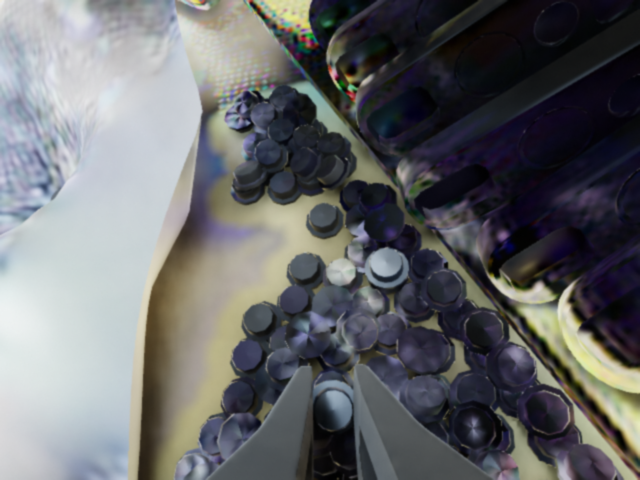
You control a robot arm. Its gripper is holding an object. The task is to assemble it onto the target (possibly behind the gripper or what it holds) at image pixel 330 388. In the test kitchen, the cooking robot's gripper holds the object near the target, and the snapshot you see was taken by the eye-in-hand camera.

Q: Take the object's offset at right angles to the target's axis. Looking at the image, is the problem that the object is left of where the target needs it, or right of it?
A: It's right of it.
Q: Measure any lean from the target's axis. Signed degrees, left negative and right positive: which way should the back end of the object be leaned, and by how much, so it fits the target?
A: -11°
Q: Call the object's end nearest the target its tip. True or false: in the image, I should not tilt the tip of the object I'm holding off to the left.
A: True
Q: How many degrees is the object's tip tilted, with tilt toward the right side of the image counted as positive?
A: -11°
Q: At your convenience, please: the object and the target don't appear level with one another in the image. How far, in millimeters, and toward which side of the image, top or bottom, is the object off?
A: Toward the bottom, 5.7 mm
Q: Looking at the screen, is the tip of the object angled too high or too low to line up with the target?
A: Too high
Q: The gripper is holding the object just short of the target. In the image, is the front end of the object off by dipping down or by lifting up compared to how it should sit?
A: up
